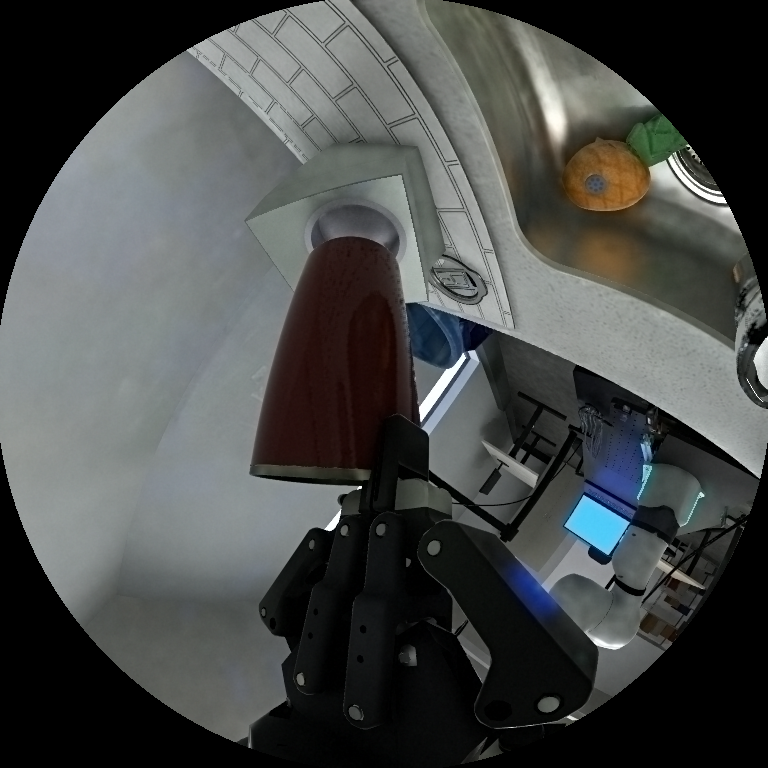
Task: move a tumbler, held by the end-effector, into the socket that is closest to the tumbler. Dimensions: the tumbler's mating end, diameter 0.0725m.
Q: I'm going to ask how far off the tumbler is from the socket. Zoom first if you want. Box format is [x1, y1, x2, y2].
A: [170, 160, 560, 550]
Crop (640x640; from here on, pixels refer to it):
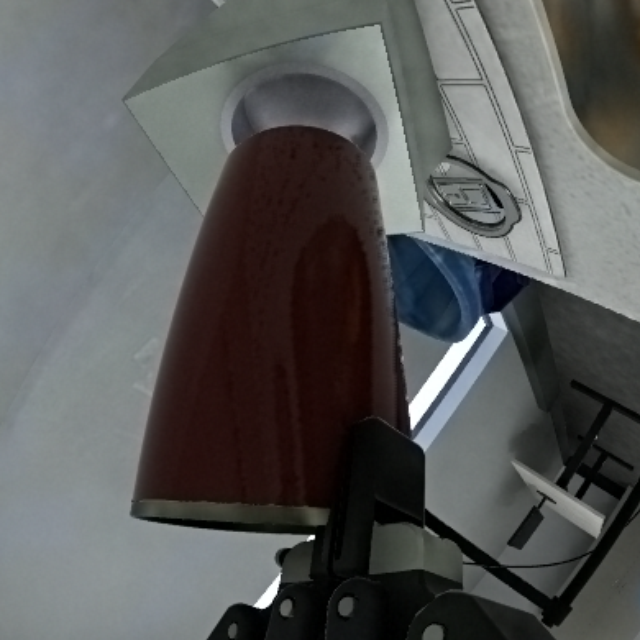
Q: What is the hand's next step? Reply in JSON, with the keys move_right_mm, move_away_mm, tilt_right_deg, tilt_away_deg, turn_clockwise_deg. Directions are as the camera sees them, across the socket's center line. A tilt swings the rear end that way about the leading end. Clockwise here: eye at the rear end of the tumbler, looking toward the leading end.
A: {"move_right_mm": -4.0, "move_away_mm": -0.2, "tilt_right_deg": -5, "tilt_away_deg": 0, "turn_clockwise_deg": 0}
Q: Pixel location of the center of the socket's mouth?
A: [302, 136]
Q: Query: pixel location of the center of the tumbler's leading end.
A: [298, 185]
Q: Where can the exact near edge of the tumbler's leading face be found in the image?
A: [315, 124]
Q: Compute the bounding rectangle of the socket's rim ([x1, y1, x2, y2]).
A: [231, 73, 376, 188]
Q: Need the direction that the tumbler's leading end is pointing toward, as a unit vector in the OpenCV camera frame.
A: [0.00, -0.92, 0.40]
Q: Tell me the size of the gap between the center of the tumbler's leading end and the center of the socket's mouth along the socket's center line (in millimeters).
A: 36.7
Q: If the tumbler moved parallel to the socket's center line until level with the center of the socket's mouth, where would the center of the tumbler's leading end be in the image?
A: [310, 138]
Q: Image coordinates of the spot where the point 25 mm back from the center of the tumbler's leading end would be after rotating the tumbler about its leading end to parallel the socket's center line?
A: [289, 224]
